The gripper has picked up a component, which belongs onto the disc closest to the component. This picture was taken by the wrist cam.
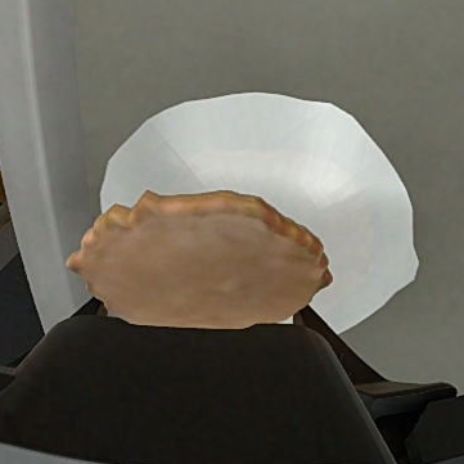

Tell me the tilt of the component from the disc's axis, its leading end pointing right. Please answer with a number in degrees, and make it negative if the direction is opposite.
-16
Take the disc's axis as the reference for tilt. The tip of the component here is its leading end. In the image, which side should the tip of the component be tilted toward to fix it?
Right
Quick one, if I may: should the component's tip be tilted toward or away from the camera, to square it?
Away
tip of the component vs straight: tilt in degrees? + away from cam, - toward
-14°
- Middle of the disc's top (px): (253, 251)
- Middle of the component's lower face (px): (200, 273)
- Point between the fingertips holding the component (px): (199, 309)
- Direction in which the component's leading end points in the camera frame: [0.07, -0.67, 0.74]
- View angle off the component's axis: 58°
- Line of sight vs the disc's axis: 39°
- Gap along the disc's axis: 21 mm
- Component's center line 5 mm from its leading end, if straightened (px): (196, 281)
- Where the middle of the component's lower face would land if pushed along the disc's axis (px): (213, 240)
